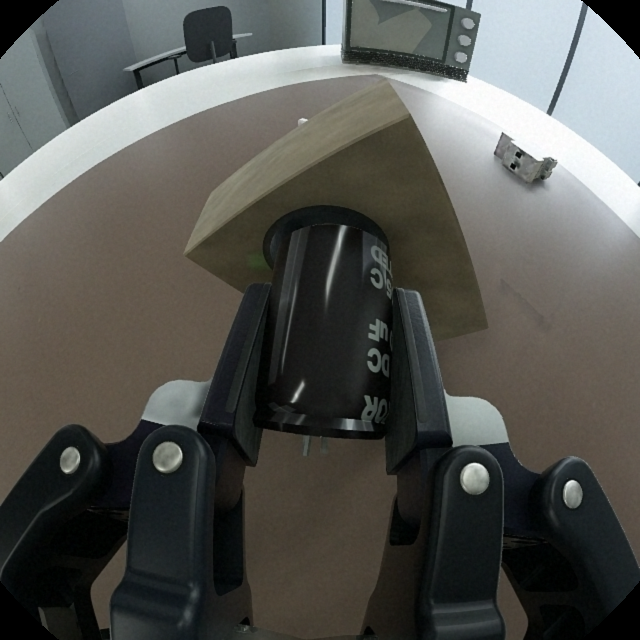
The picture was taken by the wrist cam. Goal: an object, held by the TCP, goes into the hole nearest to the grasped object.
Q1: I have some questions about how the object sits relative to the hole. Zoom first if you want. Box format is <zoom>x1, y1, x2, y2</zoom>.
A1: <zoom>110, 130, 500, 520</zoom>
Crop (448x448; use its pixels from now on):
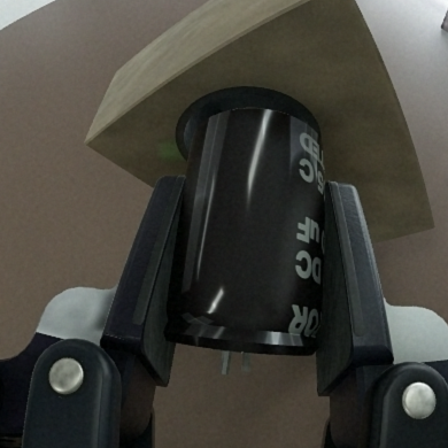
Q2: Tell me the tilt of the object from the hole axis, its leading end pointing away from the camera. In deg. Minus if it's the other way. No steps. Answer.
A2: -7
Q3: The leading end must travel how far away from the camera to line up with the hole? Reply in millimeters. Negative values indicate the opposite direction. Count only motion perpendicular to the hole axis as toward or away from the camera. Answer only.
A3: 2.3
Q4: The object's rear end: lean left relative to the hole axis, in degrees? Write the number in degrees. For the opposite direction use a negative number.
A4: 4
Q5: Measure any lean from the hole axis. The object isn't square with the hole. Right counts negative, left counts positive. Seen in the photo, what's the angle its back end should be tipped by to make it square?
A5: -4°
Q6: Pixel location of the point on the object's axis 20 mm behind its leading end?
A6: (249, 229)
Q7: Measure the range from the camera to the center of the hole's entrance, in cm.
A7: 8.0 cm
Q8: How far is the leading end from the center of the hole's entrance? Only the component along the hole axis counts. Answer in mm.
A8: 3.3 mm
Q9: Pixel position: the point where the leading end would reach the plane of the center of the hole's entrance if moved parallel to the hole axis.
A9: (257, 137)
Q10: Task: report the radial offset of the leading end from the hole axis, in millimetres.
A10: 3.3
